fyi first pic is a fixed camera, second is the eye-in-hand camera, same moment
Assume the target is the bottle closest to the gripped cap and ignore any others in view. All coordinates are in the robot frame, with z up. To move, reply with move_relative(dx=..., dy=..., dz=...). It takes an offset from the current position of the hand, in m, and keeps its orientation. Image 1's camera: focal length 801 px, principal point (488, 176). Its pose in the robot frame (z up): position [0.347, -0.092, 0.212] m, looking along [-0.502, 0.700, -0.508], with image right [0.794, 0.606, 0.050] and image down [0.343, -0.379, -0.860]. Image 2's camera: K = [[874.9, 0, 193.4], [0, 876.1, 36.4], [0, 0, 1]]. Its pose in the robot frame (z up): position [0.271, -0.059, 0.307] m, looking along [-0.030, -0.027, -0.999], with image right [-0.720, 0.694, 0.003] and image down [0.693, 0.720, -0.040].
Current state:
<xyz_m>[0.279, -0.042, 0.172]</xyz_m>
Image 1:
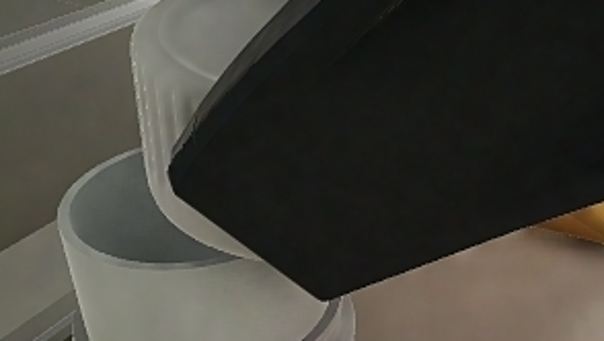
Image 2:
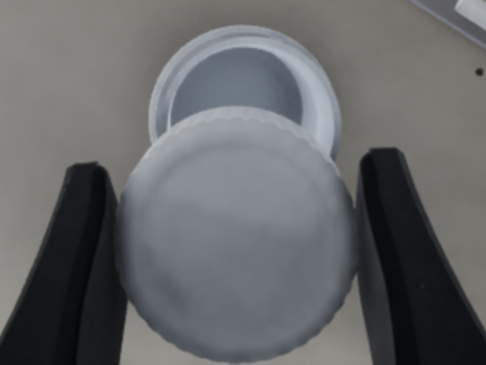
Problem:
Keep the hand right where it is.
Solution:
move_relative(dx=0.000, dy=0.000, dz=0.000)
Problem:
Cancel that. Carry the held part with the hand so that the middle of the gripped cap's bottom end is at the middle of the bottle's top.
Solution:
move_relative(dx=-0.012, dy=-0.008, dz=-0.004)
